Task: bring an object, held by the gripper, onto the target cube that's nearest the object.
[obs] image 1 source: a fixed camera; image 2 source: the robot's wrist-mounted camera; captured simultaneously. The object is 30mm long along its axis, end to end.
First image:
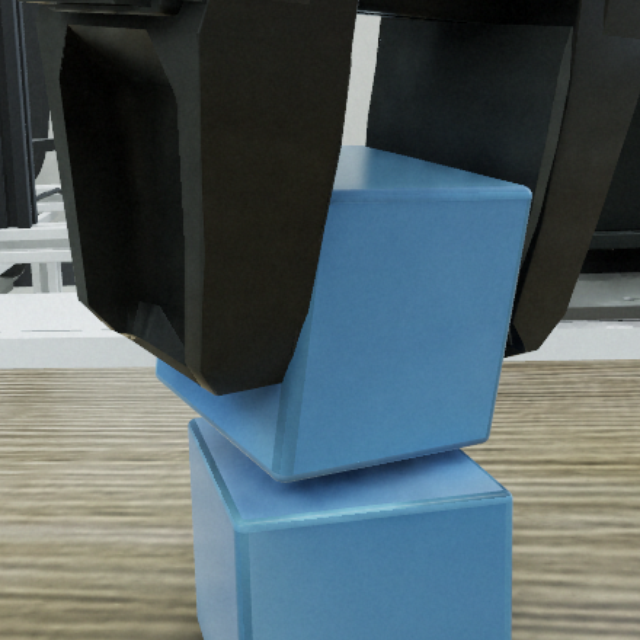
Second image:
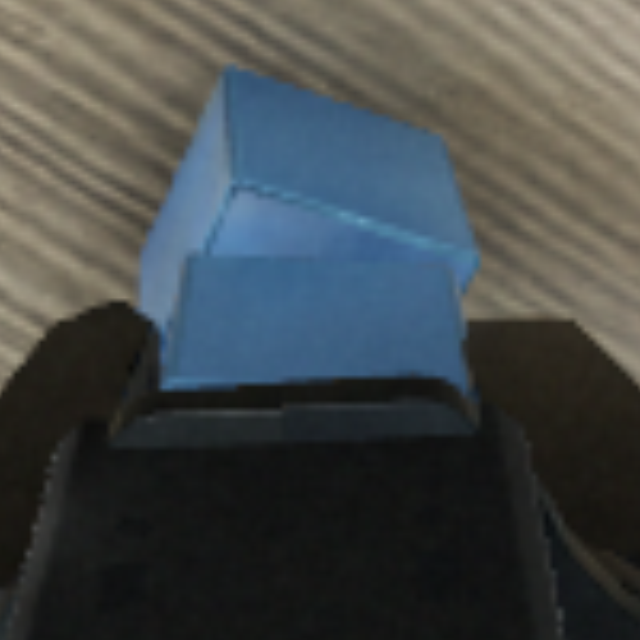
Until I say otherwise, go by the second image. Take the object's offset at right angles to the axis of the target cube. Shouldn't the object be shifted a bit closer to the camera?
Yes

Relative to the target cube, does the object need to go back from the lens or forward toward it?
Forward toward the lens, 2.9 mm.

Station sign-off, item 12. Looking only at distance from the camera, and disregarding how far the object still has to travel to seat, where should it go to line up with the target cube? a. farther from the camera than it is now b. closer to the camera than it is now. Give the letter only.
b

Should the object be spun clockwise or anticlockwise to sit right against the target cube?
clockwise

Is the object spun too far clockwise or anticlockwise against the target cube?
anticlockwise

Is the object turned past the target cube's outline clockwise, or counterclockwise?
counterclockwise

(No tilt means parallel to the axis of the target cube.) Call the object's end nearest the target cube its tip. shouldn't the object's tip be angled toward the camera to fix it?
yes

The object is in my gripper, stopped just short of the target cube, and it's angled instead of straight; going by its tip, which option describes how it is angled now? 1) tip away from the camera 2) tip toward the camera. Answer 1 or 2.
1

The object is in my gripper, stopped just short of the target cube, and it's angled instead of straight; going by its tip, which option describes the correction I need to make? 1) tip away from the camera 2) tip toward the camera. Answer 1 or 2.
2

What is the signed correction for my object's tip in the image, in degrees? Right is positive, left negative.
-3°
